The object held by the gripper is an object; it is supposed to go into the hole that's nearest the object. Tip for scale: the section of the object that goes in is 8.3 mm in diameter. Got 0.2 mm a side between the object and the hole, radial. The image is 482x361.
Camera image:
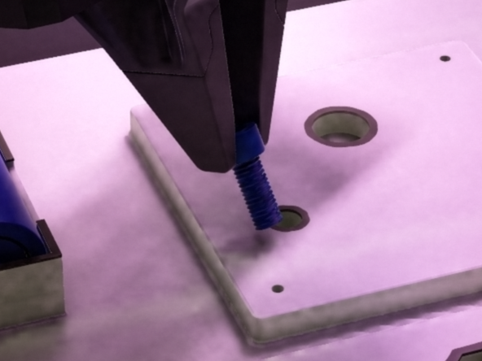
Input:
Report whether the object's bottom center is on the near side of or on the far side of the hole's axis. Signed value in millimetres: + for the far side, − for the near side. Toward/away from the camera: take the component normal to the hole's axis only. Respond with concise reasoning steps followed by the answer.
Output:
Bottom at (269, 224), hole at (286, 218)
Gap along the axis ≈ 4.6 mm
Pushed straight in, it lands at (269, 237)
Its miss has a component of 19.4 px to the near side
Scale that way ≈ 2.13 px/mm
Offset = 19.4 / 2.13 = 9.1 mm
Answer: -9.1

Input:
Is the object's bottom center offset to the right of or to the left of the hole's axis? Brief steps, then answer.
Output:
Bottom at (269, 224), hole at (286, 218)
Gap along the axis ≈ 4.6 mm
Pushed straight in, it lands at (269, 237)
Its miss has a component of 17.1 px left
Scale that way ≈ 3.59 px/mm
Offset = 17.1 / 3.59 = 4.8 mm
Answer: Left

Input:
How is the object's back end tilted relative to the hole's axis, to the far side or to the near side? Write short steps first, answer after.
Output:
If it were straight, the object would be seen about 54° from end-on
It's seen about 76° from end-on
Its back end leans 76 - 54 = 22° to the far side, so its bottom points to the near side
Answer: Far side

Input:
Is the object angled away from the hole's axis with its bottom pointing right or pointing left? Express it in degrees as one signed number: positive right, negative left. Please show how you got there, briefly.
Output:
Bottom at (269, 224)
20 mm back along its center line: (243, 158)
If it were straight, that would be at (269, 164)
The difference has a component of 25.9 px left
At about 3.67 px/mm, that's 25.9 / 3.67 = 7.1 mm
Its back end leans asin(7.1 / 20) = 21° that way, so its bottom points right
Answer: 21
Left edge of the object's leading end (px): (255, 229)
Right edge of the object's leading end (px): (283, 219)
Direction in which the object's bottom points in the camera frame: [0.35, 0.91, 0.21]
